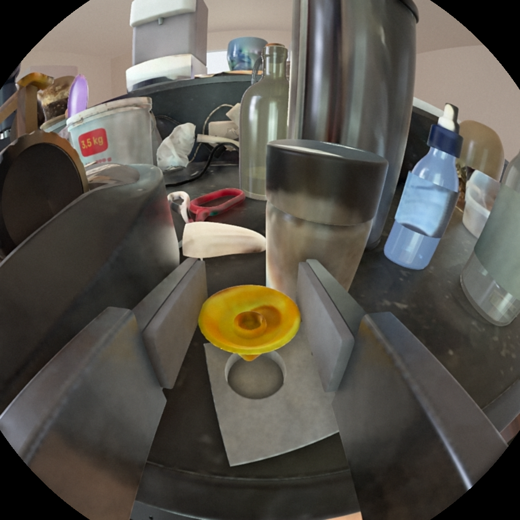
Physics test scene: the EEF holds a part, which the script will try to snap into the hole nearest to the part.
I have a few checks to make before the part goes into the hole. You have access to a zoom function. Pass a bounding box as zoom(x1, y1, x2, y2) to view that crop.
zoom(140, 280, 300, 440)
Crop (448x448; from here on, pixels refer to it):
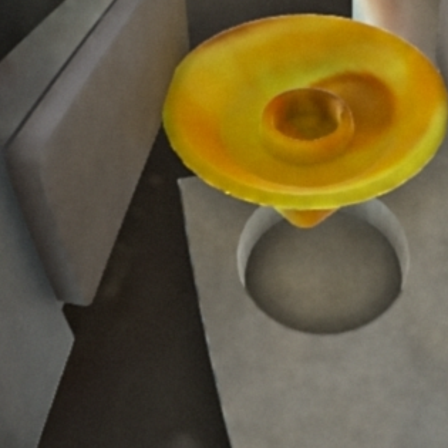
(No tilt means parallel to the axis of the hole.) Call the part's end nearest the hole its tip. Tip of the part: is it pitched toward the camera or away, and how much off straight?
Toward, 11.5°
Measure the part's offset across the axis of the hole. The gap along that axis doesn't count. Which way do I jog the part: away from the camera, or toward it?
toward
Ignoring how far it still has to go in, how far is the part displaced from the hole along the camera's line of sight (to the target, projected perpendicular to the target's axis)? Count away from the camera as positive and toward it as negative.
+8 mm
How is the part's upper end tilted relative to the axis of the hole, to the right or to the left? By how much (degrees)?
Right, 0.5°
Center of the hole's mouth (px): (323, 254)
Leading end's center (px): (307, 178)
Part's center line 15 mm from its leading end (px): (306, 103)
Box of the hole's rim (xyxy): [237, 182, 409, 334]
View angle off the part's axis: 41.0°
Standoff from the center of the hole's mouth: 10 mm
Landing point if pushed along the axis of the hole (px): (308, 207)
